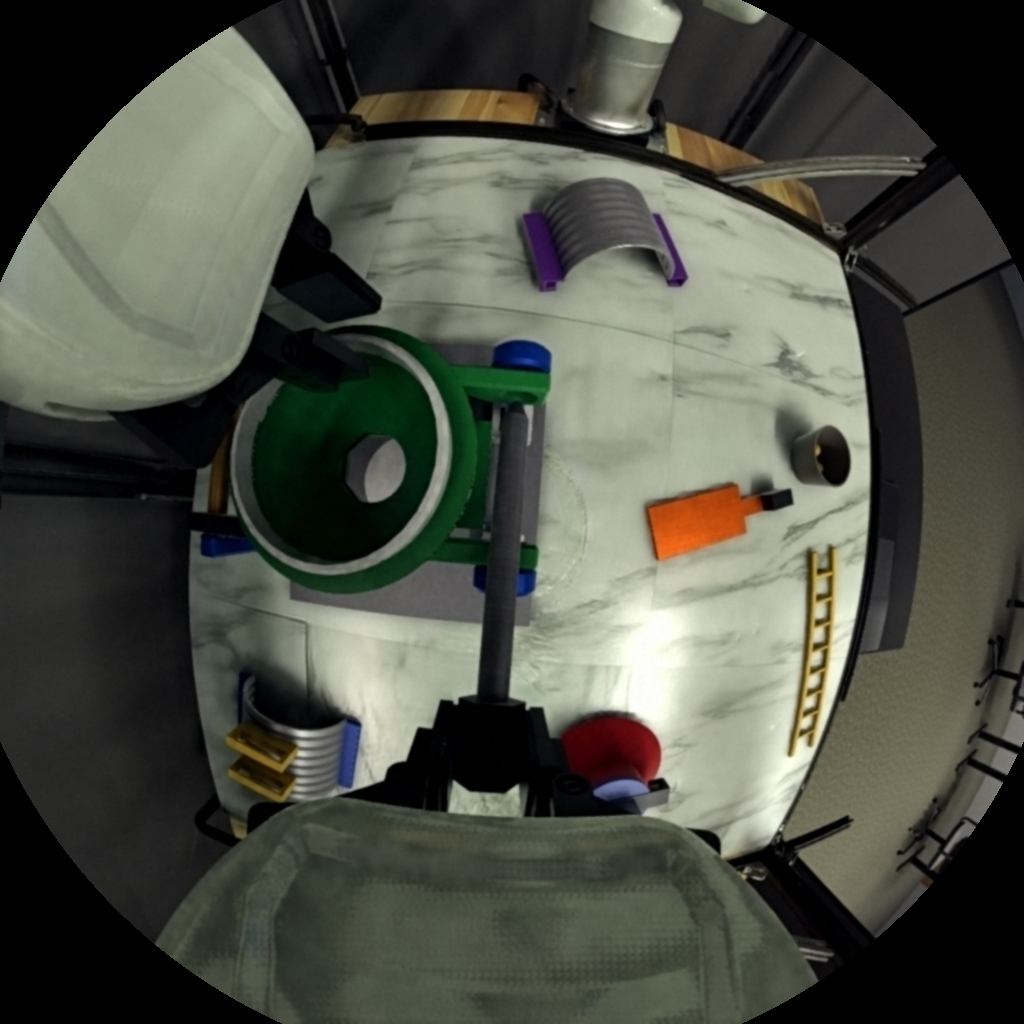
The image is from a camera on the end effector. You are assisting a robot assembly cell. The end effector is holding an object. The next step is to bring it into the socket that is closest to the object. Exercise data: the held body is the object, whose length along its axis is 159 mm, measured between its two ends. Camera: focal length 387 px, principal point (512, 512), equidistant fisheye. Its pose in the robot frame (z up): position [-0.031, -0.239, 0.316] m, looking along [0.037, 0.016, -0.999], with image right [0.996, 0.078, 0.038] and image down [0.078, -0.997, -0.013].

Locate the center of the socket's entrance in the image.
(518, 397)
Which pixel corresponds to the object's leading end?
(516, 402)
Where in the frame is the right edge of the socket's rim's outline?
(536, 398)
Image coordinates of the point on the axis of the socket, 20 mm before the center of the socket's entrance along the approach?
(515, 439)
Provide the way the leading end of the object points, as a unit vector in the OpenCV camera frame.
[0.08, -0.95, 0.31]
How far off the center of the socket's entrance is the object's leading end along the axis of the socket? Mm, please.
3.5 mm
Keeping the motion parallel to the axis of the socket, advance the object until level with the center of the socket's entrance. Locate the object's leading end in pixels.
(517, 395)
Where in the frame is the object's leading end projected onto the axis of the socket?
(518, 404)
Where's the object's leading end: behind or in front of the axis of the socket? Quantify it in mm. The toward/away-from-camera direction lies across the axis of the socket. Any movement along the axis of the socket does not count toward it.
1.9 mm in front
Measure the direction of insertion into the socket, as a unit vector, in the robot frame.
[0.00, 1.00, 0.00]
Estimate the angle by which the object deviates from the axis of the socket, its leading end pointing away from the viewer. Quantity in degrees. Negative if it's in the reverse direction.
17
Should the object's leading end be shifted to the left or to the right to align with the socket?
Right
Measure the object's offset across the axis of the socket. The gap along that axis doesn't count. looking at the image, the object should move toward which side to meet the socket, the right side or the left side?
the right side
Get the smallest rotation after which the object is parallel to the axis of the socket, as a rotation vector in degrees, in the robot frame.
[17, 0, 1]
